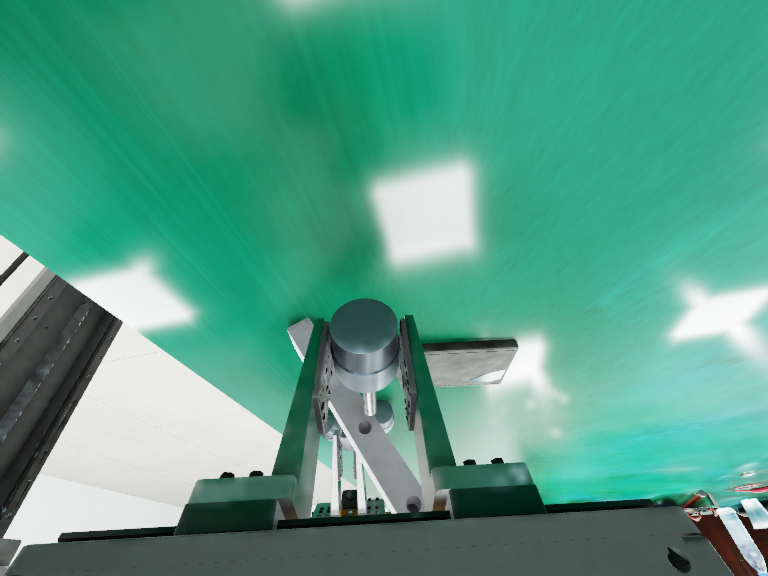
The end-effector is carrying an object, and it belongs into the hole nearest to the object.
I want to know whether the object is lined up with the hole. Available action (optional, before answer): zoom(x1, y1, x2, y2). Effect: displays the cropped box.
zoom(310, 350, 410, 450)
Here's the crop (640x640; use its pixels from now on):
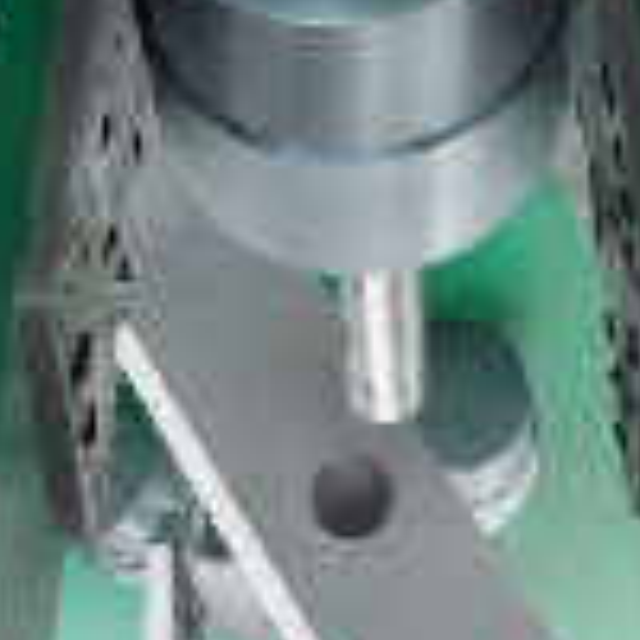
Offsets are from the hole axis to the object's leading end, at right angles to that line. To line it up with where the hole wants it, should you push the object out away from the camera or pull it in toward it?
Pull in
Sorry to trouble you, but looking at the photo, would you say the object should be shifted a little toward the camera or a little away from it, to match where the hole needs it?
toward
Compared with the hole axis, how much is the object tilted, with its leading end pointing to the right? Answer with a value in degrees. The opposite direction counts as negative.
-1
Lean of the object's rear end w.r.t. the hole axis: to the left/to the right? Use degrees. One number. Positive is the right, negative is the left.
1
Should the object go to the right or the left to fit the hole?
It should go to the left.
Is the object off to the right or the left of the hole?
It's off to the right.
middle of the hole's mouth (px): [352, 496]
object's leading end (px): [386, 382]
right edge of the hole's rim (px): [394, 487]
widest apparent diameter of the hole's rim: 89 px
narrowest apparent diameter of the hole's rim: 83 px
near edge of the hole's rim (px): [358, 539]
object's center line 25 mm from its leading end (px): [377, 271]
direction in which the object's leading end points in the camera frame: [0.00, 0.67, 0.75]
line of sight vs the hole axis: 20°
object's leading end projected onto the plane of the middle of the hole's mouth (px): [393, 439]
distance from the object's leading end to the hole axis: 7 mm
